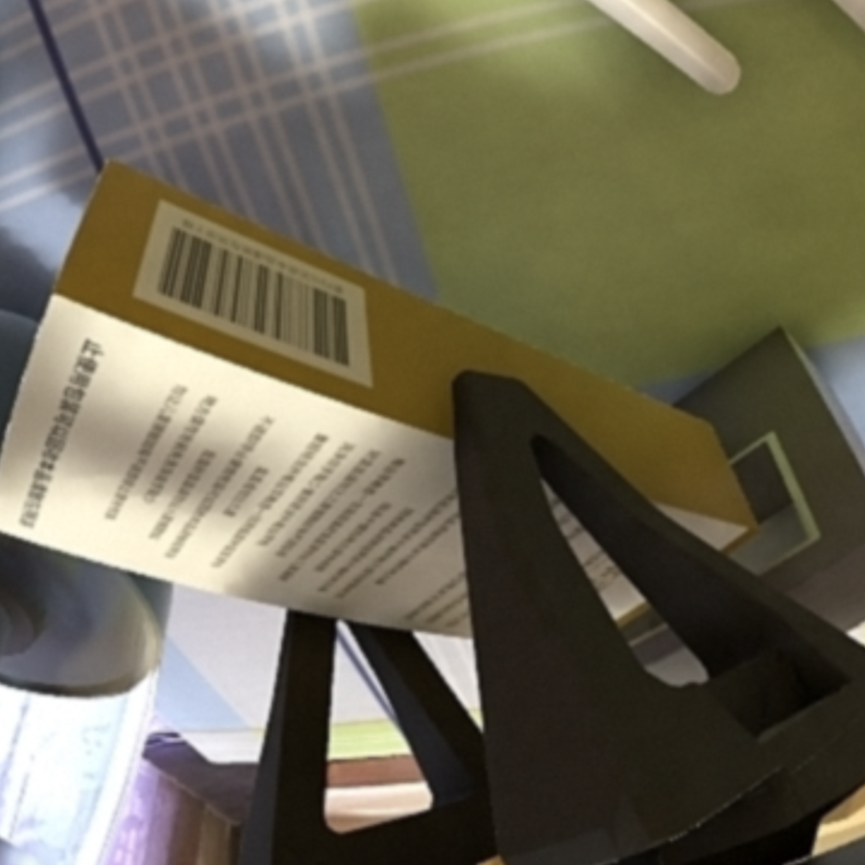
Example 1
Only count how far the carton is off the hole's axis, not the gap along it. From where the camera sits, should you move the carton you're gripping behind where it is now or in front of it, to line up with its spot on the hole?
In front
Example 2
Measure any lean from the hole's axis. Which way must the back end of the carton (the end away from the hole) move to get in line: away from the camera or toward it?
Away from the camera
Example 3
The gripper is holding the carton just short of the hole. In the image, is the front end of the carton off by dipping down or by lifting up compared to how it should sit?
up
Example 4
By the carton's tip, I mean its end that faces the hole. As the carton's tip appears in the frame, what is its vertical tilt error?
Tip tilted up
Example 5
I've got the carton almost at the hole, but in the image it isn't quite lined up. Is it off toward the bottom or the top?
bottom
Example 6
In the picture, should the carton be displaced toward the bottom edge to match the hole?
No
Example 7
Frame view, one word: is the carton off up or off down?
down
